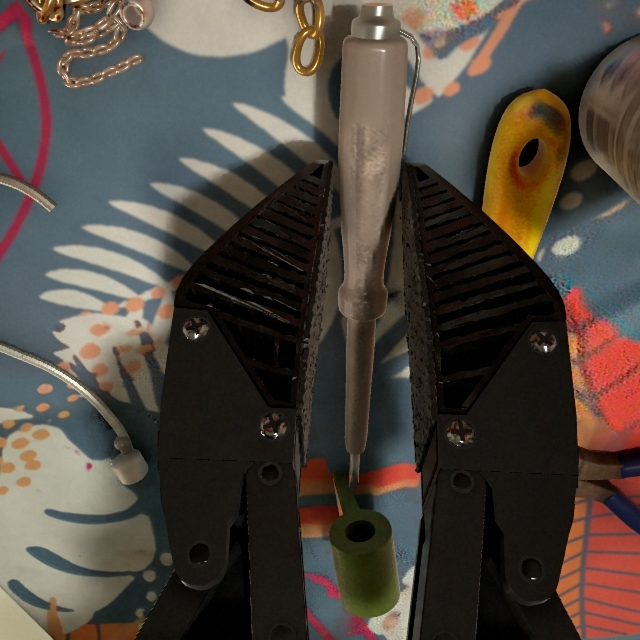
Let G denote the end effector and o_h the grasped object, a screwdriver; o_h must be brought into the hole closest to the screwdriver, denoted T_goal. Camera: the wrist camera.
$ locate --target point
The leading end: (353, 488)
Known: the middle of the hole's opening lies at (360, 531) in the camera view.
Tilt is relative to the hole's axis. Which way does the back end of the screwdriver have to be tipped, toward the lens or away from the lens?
Away from the lens

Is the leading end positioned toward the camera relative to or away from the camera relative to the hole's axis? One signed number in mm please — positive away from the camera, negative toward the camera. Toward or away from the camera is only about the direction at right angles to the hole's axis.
+1.7

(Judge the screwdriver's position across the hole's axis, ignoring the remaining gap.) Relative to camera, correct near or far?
Near

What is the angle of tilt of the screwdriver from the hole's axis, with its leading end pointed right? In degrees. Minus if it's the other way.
-9.0

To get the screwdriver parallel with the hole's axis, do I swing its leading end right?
Yes

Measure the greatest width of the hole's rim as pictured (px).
31 px

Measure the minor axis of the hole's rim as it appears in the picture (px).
22 px

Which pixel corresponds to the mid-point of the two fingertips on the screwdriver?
(368, 171)

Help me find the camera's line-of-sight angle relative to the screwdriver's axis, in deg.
47.5°

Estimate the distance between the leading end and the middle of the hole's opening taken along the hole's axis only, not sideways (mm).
15.5 mm

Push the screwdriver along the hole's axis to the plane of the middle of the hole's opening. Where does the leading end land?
(359, 527)

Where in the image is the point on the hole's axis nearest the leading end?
(353, 491)
